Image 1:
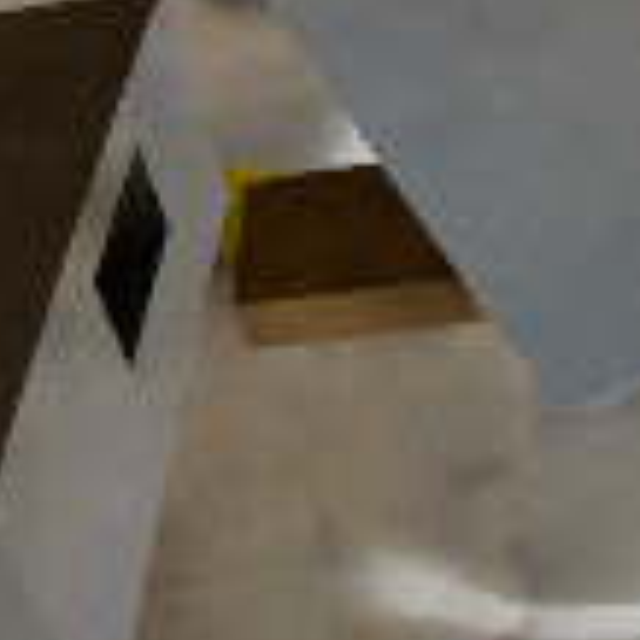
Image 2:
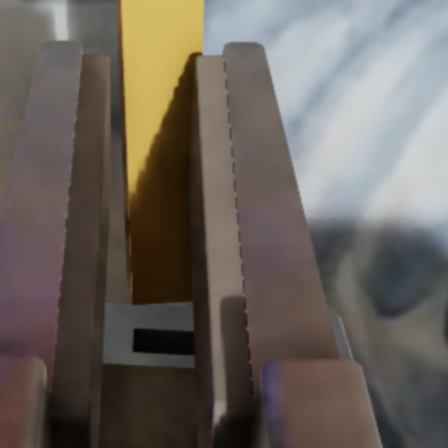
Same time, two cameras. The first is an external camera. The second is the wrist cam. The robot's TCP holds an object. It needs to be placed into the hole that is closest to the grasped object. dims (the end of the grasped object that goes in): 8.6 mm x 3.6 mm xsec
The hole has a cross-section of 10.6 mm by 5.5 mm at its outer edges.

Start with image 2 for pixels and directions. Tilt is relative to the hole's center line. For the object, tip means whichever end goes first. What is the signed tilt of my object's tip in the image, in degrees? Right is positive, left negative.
4°
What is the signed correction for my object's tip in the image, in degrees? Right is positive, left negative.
-4°
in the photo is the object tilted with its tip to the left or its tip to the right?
right
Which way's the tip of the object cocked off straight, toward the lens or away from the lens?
Toward
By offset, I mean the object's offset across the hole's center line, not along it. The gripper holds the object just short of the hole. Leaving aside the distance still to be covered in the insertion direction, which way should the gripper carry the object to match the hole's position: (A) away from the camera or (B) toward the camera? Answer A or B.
B
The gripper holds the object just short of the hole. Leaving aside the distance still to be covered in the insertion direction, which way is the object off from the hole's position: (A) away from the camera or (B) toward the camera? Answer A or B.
A
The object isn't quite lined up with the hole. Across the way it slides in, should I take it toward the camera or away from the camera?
toward
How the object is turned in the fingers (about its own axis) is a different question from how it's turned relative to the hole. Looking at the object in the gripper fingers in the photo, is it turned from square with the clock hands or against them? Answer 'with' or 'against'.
against
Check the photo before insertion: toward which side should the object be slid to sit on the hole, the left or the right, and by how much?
The right, 2 mm
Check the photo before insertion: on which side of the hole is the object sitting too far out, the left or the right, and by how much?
The left, 2 mm
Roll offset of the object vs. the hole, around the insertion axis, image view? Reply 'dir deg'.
ccw 12
